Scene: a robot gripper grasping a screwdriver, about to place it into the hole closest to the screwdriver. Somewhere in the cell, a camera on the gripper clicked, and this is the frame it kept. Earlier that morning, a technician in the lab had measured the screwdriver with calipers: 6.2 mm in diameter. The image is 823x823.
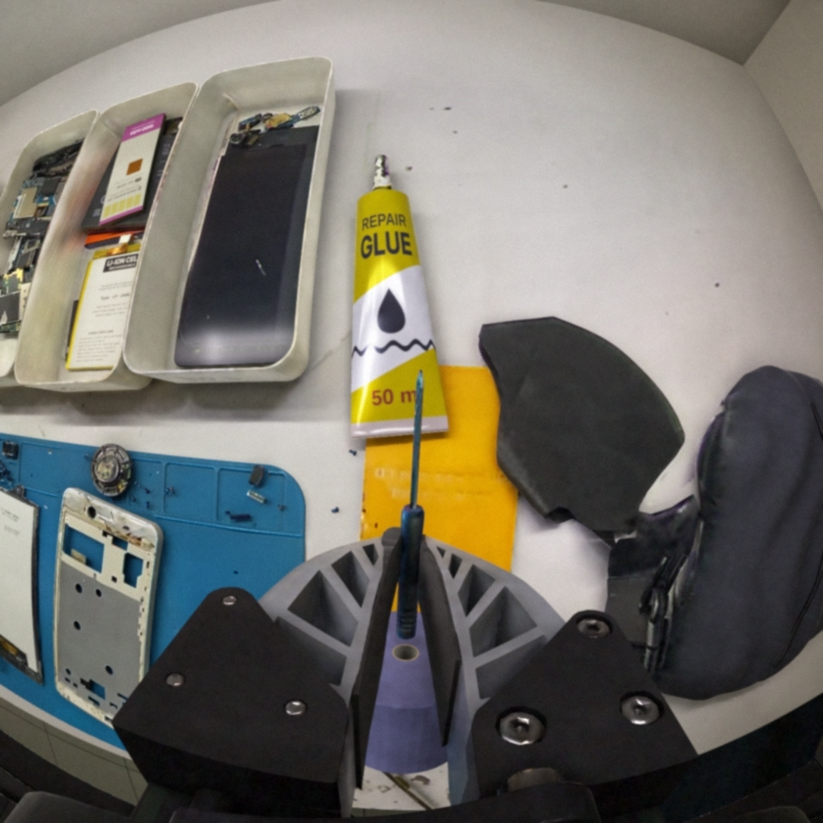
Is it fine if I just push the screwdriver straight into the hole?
Not yet. Tilt the screwdriver's back end 5 degrees away from the camera, pivoting on its leading end. Then slide it straight in.
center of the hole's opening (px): (405, 652)
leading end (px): (405, 634)
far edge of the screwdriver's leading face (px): (406, 627)
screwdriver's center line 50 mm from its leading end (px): (414, 490)
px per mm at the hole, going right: 3.2
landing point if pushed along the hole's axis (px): (404, 651)
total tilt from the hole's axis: 5 degrees
